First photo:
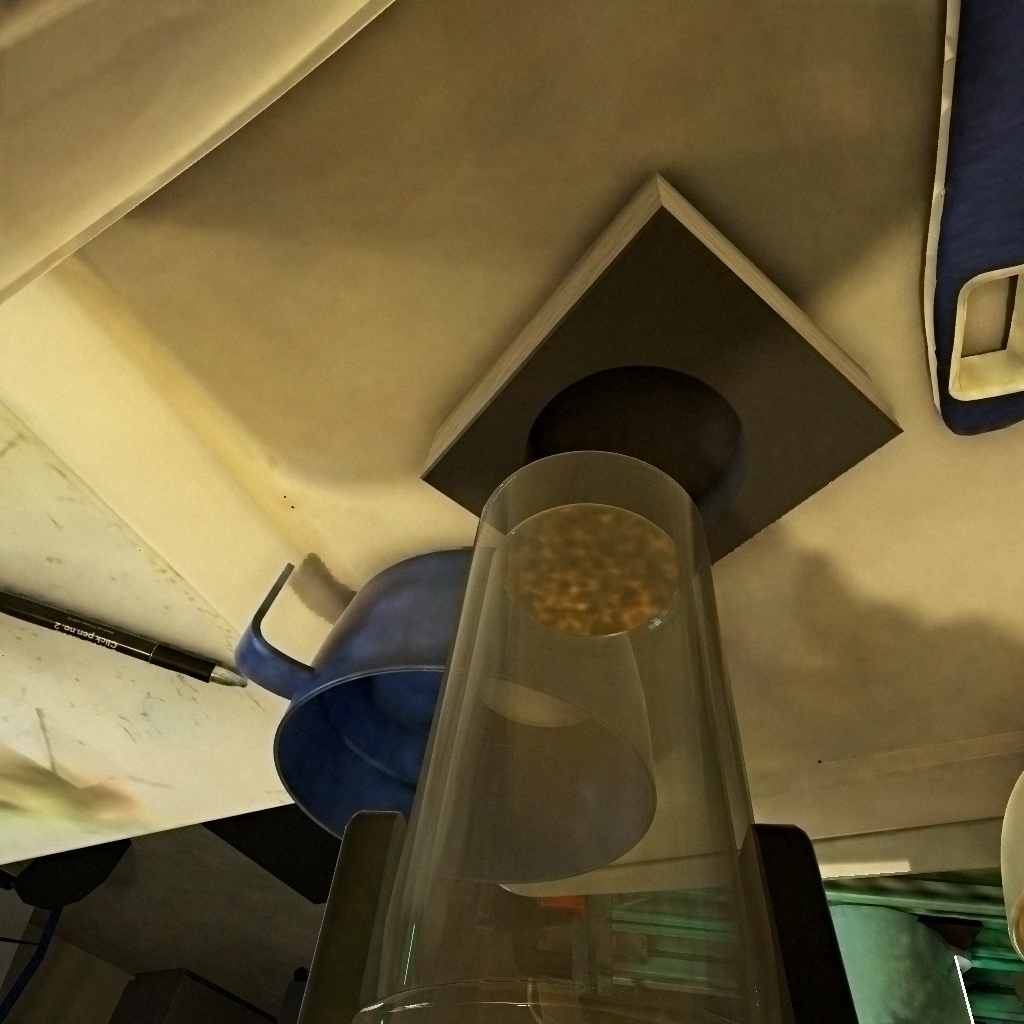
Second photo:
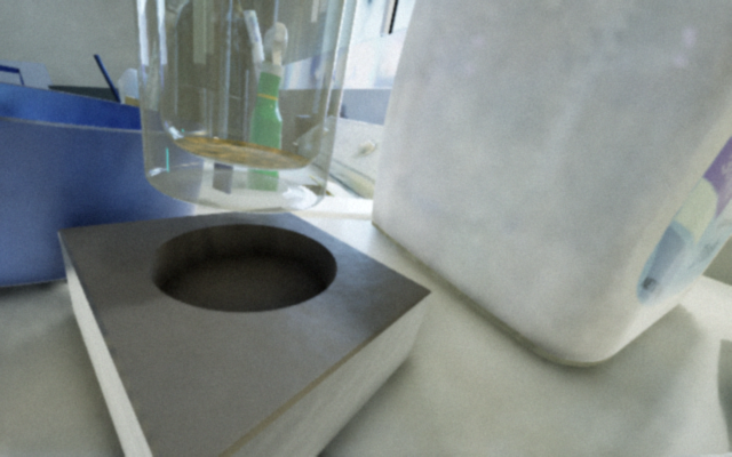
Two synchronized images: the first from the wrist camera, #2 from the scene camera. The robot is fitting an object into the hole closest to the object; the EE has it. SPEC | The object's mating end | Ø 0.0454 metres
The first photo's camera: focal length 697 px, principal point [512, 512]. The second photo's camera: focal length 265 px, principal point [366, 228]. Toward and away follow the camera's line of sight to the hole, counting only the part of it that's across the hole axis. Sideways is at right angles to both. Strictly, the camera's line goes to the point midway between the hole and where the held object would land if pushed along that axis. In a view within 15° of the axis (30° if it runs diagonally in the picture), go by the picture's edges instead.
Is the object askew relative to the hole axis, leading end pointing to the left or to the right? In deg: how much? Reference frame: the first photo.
left, 0.4 deg

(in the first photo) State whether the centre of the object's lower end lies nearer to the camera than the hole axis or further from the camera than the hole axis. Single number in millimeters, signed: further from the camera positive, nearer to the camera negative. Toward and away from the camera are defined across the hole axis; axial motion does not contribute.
6.4

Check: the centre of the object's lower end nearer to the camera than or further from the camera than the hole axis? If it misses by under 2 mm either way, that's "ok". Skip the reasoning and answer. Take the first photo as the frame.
further
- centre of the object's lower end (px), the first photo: [589, 539]
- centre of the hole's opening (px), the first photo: [633, 466]
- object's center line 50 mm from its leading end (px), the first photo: [581, 758]
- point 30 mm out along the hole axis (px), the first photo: [637, 559]
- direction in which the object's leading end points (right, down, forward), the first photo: [0.11, -0.61, 0.78]
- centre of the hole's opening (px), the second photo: [255, 256]
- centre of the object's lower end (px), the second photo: [246, 187]
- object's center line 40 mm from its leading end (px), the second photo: [256, 25]
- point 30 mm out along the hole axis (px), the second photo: [264, 149]
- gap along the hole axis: 17.1 mm
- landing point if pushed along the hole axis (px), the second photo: [243, 239]
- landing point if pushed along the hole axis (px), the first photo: [591, 490]
